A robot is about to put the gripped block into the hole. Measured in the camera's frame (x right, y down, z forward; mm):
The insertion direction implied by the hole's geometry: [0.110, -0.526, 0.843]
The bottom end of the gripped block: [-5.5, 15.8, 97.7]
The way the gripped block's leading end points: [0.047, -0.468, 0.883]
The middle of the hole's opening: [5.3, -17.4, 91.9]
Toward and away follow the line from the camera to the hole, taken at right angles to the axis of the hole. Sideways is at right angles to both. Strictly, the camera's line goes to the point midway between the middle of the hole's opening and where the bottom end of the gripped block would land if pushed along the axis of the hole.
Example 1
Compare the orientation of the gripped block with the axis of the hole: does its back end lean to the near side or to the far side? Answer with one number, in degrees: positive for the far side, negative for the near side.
-4.6
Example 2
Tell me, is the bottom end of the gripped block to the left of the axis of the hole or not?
Yes
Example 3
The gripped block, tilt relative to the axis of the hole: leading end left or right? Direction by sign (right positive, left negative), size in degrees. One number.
-2.8
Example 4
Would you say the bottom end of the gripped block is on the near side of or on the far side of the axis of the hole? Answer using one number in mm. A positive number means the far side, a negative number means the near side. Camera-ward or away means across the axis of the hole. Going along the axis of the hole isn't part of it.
32.4
